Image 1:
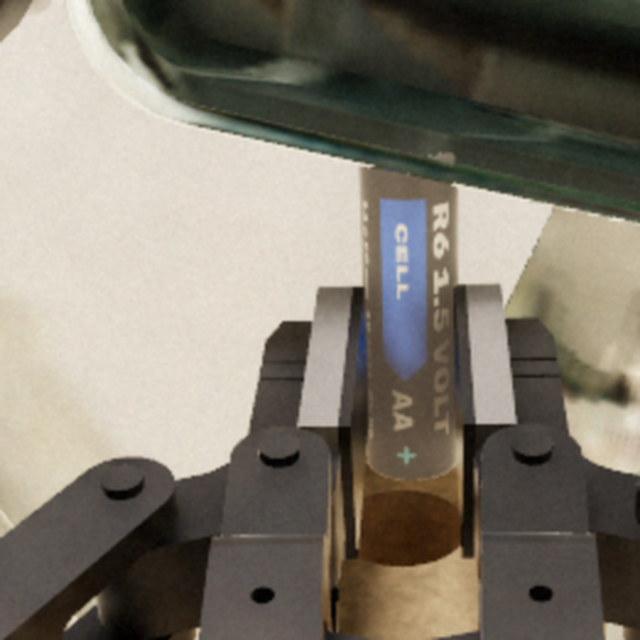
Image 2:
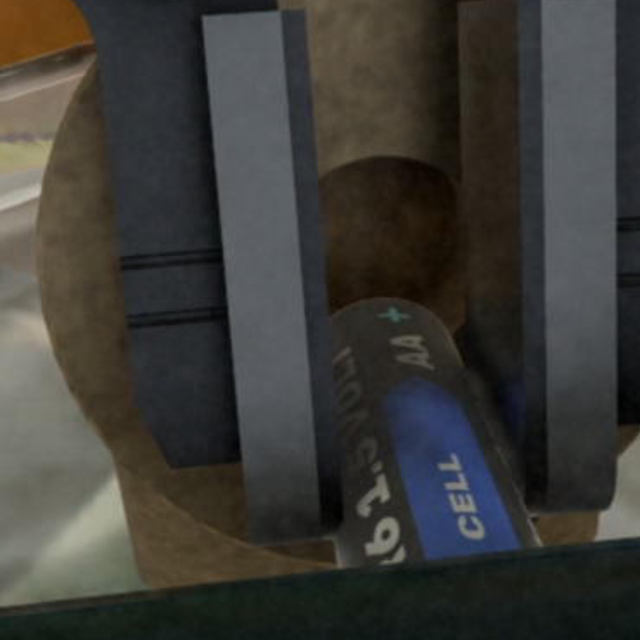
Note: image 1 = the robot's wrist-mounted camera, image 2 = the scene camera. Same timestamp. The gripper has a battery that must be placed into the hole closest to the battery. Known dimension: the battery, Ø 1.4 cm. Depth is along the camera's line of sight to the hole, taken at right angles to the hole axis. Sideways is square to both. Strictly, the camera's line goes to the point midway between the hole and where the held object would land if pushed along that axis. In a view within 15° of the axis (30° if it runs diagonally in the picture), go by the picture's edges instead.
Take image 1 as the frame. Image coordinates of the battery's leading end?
(412, 467)
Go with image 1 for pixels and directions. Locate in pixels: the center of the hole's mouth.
(402, 527)
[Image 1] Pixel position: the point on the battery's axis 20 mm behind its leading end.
(410, 346)
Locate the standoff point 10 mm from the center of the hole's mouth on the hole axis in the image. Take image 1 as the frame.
(401, 472)
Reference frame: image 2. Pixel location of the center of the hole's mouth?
(384, 260)
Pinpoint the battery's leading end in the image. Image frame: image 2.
(378, 361)
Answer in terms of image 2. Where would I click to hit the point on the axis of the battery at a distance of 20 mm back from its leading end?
(412, 471)
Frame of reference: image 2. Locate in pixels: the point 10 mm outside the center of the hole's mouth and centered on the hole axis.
(398, 288)
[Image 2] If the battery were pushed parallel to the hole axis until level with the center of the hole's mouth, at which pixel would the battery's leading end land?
(372, 343)
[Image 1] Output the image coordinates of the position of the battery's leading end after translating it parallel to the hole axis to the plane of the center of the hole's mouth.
(412, 497)
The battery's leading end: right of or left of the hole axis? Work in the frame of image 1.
Right
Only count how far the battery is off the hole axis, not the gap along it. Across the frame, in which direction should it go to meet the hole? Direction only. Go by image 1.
left
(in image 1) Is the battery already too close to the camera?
No
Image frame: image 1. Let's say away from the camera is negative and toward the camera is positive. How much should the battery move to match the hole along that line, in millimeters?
+8 mm
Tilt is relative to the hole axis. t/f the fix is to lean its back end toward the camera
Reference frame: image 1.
true
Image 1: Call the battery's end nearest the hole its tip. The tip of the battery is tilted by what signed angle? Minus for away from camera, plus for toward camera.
+7.1°
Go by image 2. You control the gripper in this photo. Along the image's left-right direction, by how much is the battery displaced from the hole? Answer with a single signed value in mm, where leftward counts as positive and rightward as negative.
+4 mm
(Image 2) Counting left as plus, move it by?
-4 mm
